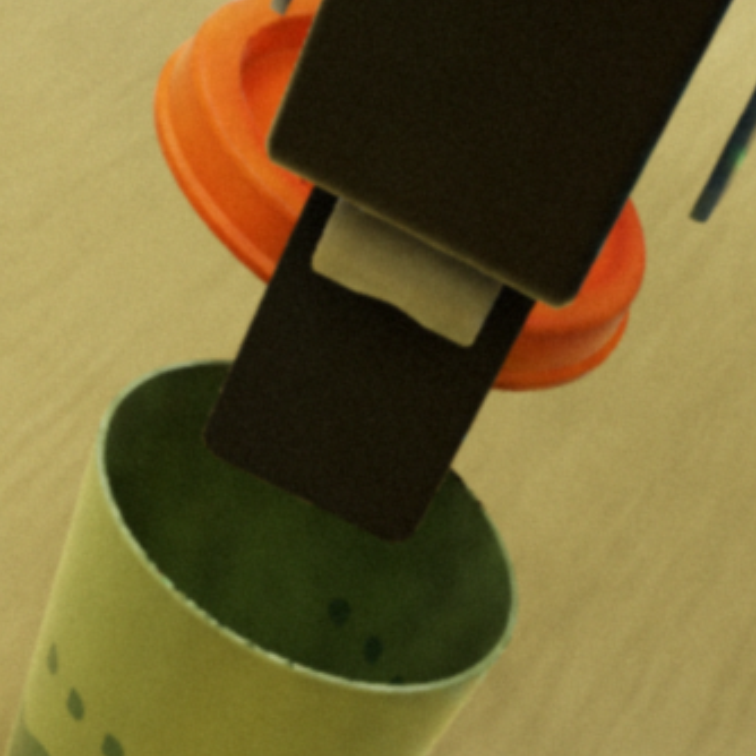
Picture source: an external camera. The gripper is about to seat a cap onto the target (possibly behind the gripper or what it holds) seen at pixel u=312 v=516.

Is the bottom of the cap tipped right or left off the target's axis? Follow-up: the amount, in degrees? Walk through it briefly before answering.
Bottom at (390, 207)
10 mm back along its center line: (437, 132)
If it were straight, that would be at (432, 128)
The difference has a component of 6.5 px right
At about 10.31 px/mm, that's 6.5 / 10.31 = 0.6 mm
Its tail end leans asin(0.6 / 10) = 3° that way, so its bottom points left
Answer: left, 3°
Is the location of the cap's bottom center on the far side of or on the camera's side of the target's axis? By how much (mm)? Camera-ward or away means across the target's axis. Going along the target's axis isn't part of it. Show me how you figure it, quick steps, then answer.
Bottom at (390, 207), target at (312, 516)
Gap along the axis ≈ 24.7 mm
Pushed straight on, it lands at (293, 389)
Its miss has a component of 102.2 px away from the camera
Scale that way ≈ 5.74 px/mm
Offset = 102.2 / 5.74 = 17.8 mm
Answer: far side, 17.8 mm
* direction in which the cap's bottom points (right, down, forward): [-0.45, 0.71, 0.54]
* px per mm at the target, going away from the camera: 6.0
